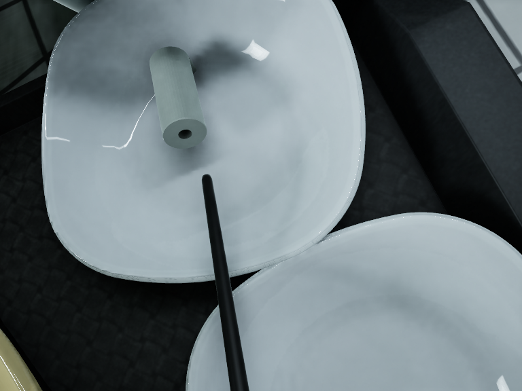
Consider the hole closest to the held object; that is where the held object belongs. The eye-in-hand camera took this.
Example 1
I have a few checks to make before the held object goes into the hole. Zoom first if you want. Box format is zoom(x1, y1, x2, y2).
zoom(140, 120, 280, 260)
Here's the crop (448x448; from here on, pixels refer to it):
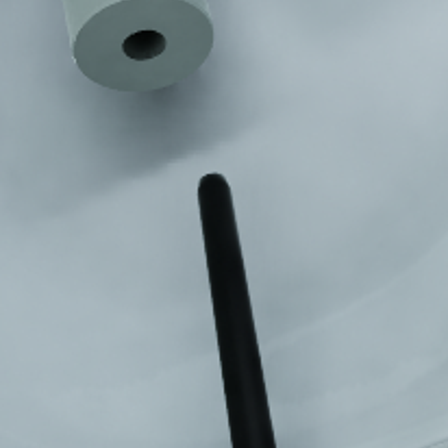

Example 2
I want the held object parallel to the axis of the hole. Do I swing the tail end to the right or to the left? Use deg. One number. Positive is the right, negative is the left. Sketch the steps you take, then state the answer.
Leading end at (211, 177)
20 mm back along its center line: (236, 337)
If it were straight, that would be at (247, 330)
The difference has a component of 11.8 px to the left
At about 9.75 px/mm, that's 11.8 / 9.75 = 1.2 mm
Its tail end leans asin(1.2 / 20) = 3° that way, so its leading end points to the right
Answer: +3

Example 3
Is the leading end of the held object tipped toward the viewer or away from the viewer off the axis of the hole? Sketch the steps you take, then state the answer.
Leading end at (211, 177)
20 mm back along its center line: (236, 337)
If it were straight, that would be at (247, 330)
The difference has a component of 5.1 px away from the viewer
At about 4.9 px/mm, that's 5.1 / 4.9 = 1.0 mm
Its tail end leans asin(1.0 / 20) = 3° that way, so its leading end points toward the viewer
Answer: toward

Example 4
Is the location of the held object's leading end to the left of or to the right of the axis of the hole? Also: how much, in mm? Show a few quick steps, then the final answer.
Leading end at (211, 177), hole at (144, 45)
Gap along the axis ≈ 20.7 mm
Pushed straight in, it lands at (179, 38)
Its miss has a component of 35.7 px to the right
Scale that way ≈ 8.6 px/mm
Offset = 35.7 / 8.6 = 4.2 mm
Answer: 4.2 mm right
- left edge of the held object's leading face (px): (195, 179)
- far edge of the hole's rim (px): (147, 59)
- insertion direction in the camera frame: [-0.24, -0.81, 0.53]
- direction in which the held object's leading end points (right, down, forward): [-0.19, -0.85, 0.50]
